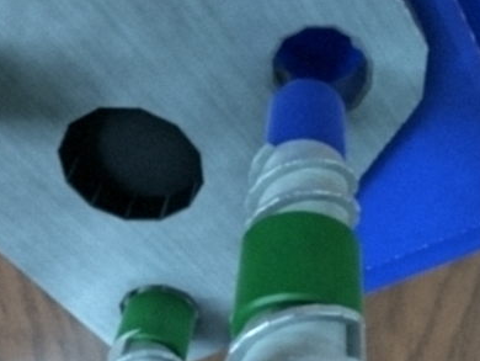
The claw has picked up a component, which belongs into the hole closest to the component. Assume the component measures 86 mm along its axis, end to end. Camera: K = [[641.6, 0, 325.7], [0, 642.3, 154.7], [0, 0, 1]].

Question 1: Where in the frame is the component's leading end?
(307, 102)

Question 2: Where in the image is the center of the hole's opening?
(319, 74)

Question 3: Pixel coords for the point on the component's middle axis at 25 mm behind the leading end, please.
(303, 188)

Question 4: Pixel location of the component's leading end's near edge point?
(307, 75)

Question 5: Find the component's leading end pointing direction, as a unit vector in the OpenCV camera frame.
[0.01, -0.69, 0.73]

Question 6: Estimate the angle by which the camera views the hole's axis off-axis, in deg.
28

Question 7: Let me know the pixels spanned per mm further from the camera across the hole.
4.1

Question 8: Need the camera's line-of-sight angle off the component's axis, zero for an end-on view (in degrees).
39

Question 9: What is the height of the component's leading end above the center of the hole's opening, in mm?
8

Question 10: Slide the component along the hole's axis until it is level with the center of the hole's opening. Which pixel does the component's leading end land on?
(308, 84)

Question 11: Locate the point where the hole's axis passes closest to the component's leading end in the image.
(319, 91)

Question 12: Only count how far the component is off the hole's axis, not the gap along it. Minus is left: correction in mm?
2 mm

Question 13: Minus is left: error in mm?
-2 mm

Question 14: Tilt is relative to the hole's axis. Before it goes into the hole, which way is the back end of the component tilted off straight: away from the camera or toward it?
The back end is tilted 8° away from the camera.

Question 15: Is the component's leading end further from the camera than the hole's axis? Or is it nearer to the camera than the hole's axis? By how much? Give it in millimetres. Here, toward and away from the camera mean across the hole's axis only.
3 mm further

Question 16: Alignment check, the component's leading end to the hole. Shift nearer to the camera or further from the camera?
nearer

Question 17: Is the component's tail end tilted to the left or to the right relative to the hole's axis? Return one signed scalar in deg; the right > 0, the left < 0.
0

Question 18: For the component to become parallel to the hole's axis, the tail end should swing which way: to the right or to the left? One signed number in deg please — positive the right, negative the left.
0

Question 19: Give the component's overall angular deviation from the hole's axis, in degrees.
8
